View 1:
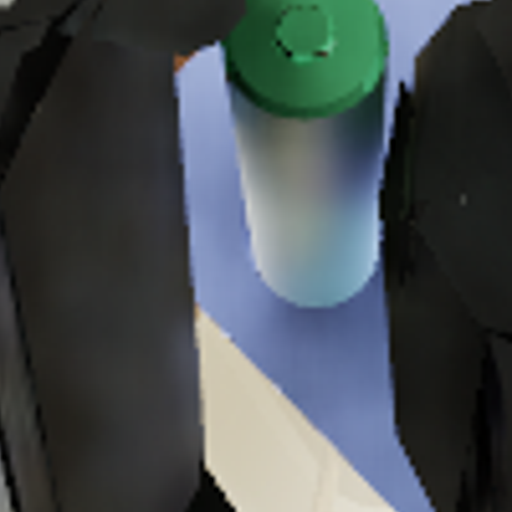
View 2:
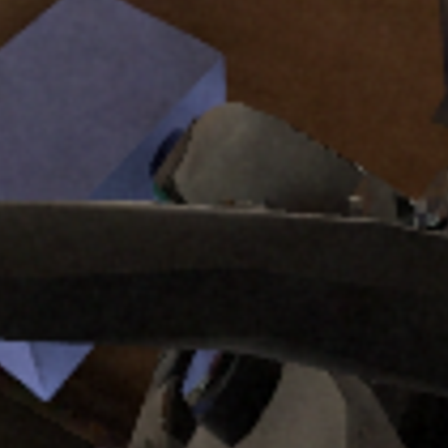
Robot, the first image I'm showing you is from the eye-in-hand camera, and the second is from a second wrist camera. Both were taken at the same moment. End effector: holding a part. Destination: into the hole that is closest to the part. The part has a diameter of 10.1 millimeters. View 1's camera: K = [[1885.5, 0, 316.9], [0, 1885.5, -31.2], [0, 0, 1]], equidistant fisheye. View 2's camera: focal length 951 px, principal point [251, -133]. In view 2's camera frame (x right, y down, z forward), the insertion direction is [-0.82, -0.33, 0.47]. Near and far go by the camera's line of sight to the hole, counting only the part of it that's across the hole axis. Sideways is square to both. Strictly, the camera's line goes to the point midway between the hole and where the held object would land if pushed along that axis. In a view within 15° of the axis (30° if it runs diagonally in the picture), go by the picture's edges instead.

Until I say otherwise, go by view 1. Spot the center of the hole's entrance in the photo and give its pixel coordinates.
[303, 226]
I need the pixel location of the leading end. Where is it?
[315, 249]
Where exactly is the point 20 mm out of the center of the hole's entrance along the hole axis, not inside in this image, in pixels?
[241, 163]
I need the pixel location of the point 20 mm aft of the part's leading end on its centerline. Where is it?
[311, 169]
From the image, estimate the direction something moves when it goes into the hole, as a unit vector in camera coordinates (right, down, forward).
[0.22, 0.36, 0.91]
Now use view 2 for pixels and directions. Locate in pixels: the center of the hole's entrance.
[168, 154]
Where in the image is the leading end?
[169, 171]
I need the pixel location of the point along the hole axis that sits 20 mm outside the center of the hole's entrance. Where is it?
[254, 207]
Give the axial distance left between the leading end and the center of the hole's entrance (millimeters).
3
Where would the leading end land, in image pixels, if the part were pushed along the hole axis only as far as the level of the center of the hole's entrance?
[157, 164]
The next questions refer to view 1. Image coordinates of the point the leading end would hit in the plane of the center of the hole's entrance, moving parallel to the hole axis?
[323, 257]
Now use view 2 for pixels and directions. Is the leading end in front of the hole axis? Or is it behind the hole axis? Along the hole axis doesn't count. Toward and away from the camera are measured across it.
in front
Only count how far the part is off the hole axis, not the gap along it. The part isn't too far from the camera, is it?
No, it isn't.
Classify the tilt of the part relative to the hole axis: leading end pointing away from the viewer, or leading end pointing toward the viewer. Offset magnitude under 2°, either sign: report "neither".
toward
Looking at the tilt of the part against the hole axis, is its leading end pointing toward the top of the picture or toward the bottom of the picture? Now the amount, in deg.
10° up
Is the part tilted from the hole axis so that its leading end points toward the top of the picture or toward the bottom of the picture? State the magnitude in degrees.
10° up
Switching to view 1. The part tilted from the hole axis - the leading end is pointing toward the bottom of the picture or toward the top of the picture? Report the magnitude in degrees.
4° down
